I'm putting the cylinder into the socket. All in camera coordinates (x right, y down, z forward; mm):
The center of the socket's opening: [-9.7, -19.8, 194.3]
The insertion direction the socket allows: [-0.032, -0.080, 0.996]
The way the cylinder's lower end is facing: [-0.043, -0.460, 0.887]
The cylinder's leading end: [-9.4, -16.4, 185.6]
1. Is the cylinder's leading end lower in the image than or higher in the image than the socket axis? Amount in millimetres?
2.6 mm lower

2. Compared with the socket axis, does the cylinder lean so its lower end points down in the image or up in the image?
up

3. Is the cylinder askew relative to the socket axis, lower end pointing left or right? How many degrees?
0.8° left
